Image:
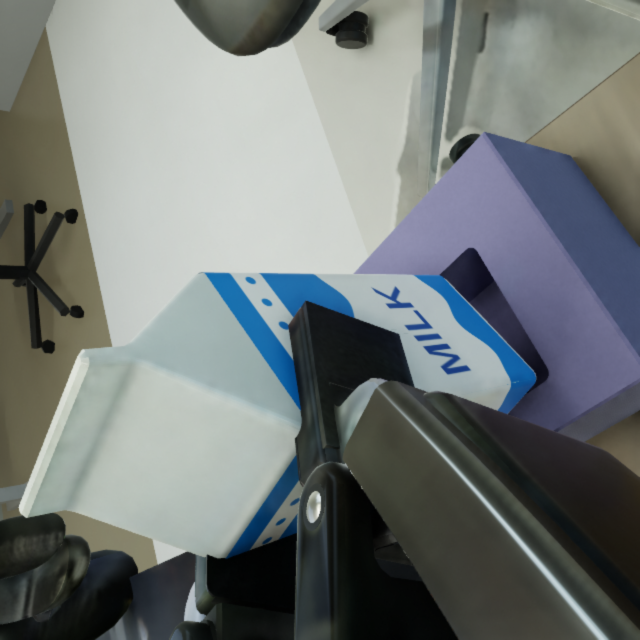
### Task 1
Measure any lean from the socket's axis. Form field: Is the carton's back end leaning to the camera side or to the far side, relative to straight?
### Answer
The back end leans 3.5° to the camera side.

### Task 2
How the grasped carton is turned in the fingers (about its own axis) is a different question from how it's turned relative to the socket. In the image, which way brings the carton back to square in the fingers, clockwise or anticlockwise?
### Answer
clockwise

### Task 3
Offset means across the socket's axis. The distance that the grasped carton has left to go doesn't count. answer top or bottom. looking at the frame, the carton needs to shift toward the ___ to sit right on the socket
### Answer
top

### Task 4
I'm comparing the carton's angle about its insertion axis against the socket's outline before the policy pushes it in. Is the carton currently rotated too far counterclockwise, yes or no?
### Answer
Yes.

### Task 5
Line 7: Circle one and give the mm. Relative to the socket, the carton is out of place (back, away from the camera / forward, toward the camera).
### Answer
Forward, toward the camera, 0.9 mm

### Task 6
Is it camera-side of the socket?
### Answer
Yes.
